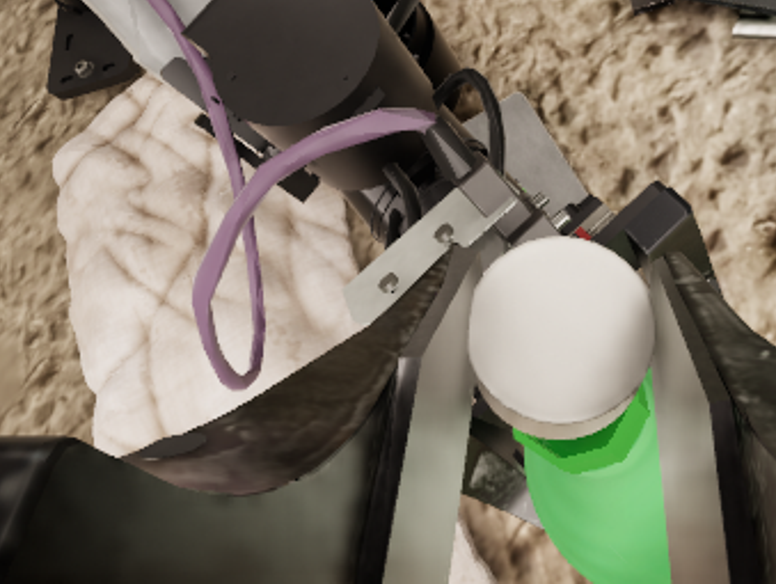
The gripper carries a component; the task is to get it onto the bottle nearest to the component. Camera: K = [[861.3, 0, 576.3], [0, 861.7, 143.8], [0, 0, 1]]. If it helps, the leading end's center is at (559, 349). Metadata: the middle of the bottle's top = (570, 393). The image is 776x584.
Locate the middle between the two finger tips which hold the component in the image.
(562, 244)
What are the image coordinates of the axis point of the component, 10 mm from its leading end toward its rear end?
(560, 333)
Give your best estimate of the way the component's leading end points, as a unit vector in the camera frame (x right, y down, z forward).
[-0.04, 0.47, 0.88]
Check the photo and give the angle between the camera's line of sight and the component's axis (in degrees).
15
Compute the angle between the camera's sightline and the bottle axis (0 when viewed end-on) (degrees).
17
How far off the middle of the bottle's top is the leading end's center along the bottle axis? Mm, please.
8.1 mm
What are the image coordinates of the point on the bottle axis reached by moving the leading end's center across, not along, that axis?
(559, 385)
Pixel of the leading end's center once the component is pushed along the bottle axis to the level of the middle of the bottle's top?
(570, 359)
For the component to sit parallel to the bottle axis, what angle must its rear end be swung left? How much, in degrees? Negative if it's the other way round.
16
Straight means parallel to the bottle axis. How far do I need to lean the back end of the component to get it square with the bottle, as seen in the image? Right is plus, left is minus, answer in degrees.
-16°
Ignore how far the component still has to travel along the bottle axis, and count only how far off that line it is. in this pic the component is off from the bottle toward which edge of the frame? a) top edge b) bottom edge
a
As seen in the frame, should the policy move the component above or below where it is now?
Below
